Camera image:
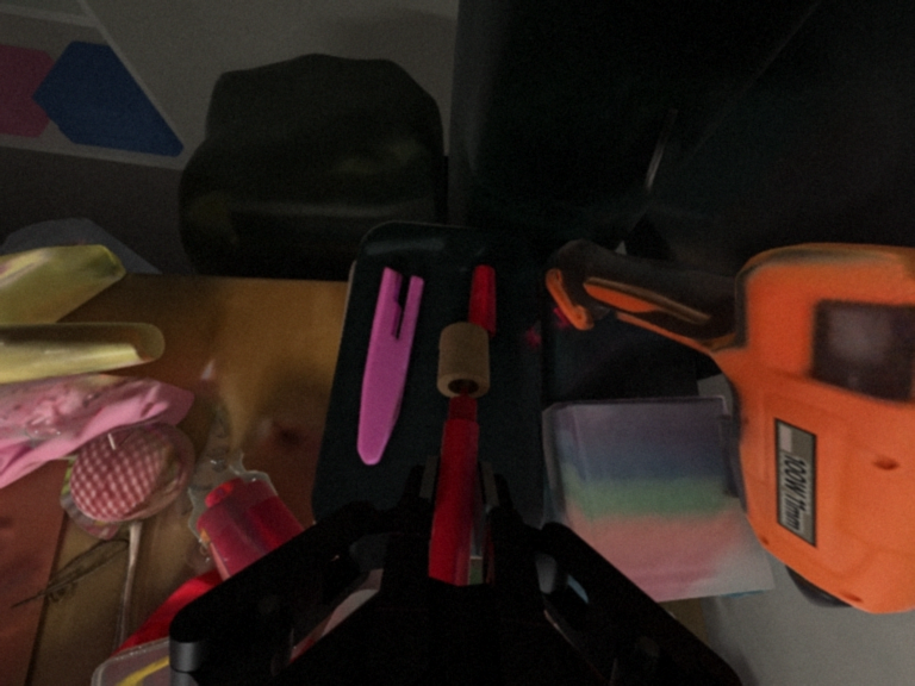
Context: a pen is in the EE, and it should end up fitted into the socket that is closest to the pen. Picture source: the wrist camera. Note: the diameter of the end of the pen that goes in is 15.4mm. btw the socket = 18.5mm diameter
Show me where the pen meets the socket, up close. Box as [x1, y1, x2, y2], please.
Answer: [350, 330, 520, 500]
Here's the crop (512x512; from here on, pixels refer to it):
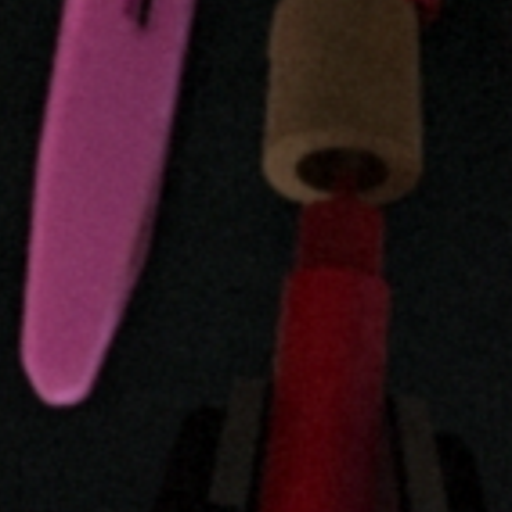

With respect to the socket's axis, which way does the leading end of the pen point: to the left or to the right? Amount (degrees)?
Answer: right, 3°

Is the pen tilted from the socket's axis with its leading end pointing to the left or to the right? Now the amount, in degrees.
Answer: right, 3°

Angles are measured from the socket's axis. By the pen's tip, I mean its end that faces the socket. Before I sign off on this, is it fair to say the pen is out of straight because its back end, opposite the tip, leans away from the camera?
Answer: Yes

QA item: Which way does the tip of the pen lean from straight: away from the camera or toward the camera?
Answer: The tip leans 5° toward the camera.

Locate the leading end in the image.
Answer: x=346, y=171

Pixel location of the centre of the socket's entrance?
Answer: x=342, y=171

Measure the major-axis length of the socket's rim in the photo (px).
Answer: 95 px

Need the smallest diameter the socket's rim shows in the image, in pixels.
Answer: 48 px

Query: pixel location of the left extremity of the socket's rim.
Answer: x=293, y=170

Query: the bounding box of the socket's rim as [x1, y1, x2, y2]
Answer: [294, 147, 389, 195]

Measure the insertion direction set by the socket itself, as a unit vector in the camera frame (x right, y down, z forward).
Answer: [0.03, -0.80, 0.60]

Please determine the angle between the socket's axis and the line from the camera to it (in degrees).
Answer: 60°

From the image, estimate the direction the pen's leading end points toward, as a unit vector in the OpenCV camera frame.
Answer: [0.09, -0.84, 0.54]

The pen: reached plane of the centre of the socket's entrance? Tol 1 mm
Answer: yes

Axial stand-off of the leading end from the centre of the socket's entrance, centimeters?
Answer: 0.1 cm

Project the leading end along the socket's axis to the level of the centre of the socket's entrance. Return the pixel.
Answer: x=346, y=167

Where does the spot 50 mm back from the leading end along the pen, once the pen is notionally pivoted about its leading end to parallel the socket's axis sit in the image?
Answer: x=340, y=442

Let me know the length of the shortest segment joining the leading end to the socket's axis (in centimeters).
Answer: 0.2 cm
